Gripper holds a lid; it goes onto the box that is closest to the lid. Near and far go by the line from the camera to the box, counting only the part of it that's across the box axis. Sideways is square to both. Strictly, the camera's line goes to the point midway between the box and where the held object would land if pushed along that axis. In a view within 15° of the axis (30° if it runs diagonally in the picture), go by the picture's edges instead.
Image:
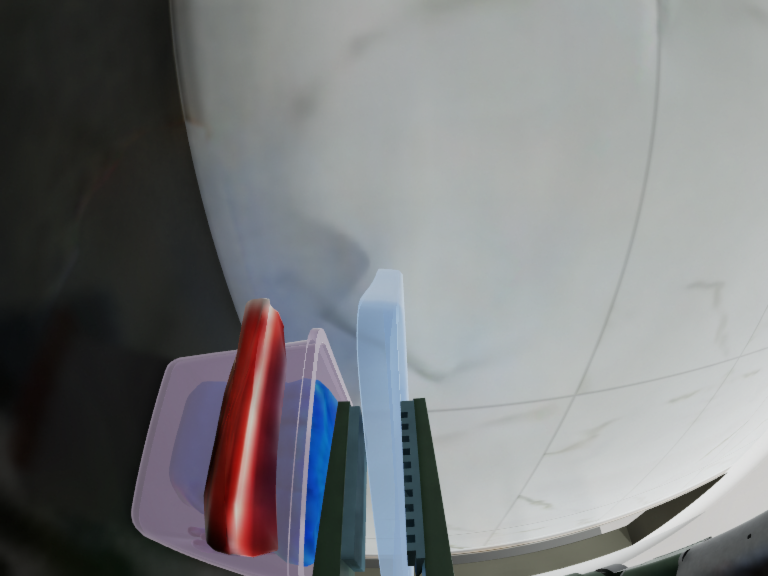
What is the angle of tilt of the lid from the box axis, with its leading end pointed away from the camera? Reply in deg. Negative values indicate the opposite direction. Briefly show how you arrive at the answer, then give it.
If it were straight, the lid would be seen about 87° from end-on
It's seen about 86° from end-on
Its rear end leans 87 - 86 = 1° nearer to the camera, so its leading end points further from the camera
Answer: +1

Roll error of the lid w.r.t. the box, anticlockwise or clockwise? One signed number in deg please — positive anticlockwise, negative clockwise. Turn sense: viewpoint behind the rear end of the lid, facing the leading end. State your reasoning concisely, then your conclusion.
Across its leading end, its midline runs from [372, 279] to [393, 559]
Matched to the box, that would run from [360, 388] to [394, 480]
So it's rolled about 41° clockwise
Answer: -41
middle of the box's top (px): [345, 482]
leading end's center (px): [385, 456]
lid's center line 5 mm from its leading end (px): [394, 456]
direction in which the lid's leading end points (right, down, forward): [-1.00, 0.05, 0.06]

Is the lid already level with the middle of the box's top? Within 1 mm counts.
no
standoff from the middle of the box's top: 25.8 mm
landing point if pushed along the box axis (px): [338, 456]
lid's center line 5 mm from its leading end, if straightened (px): [394, 456]
